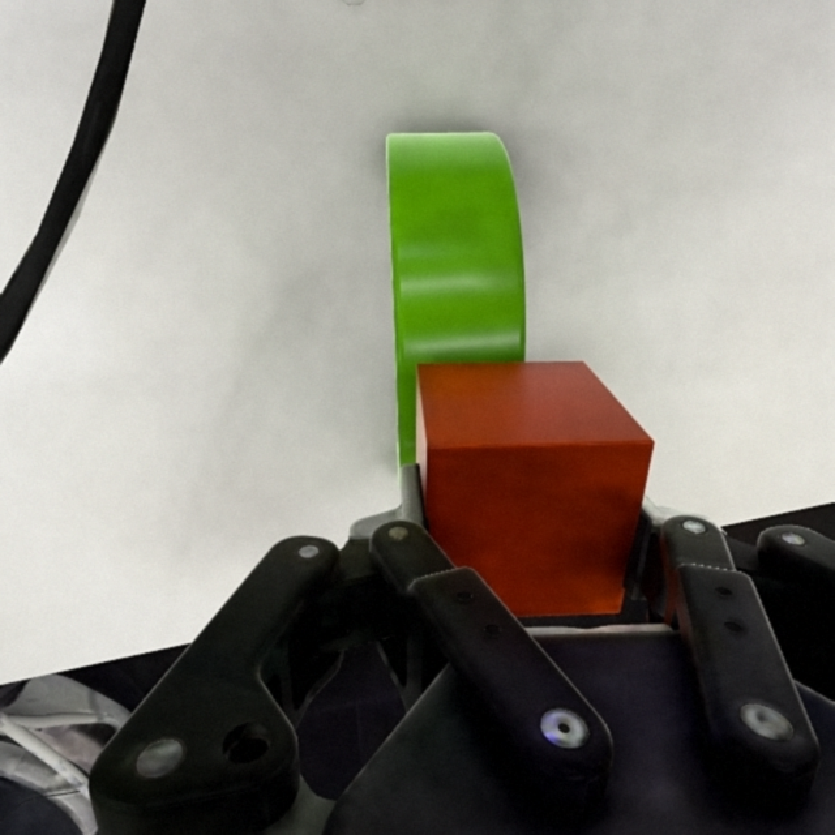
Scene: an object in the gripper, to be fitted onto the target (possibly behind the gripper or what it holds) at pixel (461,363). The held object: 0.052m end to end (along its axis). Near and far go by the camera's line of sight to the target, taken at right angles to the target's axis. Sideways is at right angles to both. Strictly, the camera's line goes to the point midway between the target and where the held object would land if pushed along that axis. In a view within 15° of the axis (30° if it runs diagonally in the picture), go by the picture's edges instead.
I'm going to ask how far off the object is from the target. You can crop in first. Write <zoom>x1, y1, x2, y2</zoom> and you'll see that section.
<zoom>360, 260, 670, 570</zoom>
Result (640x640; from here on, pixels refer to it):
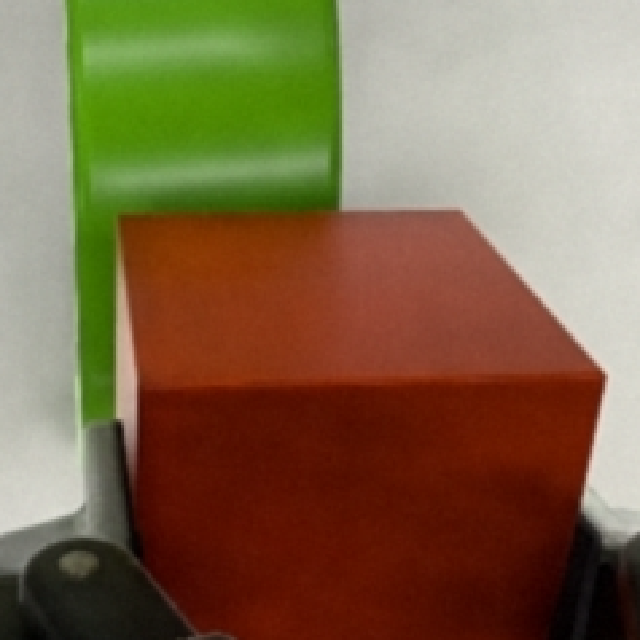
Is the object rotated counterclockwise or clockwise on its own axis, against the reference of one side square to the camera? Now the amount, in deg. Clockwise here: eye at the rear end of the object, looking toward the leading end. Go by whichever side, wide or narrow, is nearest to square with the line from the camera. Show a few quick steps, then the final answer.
Across its leading end, its midline runs from [114, 367] to [441, 361]
Square to the camera, that would run from [125, 418] to [437, 309]
So it's rolled about 21° clockwise
Answer: clockwise, 21°
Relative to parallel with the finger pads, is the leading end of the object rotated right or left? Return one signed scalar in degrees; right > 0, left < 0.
0
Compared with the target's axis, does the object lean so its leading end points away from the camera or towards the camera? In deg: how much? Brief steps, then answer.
If it were straight, the object would be seen about 24° from end-on
It's seen about 29° from end-on
Its rear end leans 29 - 24 = 5° away from the camera, so its leading end points towards the camera
Answer: towards, 5°
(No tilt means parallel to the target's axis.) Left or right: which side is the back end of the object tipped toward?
Left
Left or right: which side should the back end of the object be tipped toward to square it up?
Right
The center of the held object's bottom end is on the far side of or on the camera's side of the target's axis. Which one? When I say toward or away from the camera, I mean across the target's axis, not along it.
far side
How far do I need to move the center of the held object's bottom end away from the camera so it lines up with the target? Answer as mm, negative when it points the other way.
-25.3
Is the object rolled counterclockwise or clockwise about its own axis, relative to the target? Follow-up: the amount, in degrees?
clockwise, 1°
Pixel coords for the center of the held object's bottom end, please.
[278, 364]
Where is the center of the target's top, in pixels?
[209, 214]
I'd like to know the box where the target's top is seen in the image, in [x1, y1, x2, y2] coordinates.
[71, 128, 344, 297]
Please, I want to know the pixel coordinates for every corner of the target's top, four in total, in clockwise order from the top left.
[71, 139], [344, 128], [338, 286], [78, 297]
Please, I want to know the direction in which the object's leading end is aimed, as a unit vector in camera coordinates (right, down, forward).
[-0.04, -0.43, 0.90]
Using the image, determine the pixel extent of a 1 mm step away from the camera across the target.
6.4
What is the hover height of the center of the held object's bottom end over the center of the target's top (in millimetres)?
4.4 mm
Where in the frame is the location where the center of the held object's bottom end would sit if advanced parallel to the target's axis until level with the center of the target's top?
[273, 354]
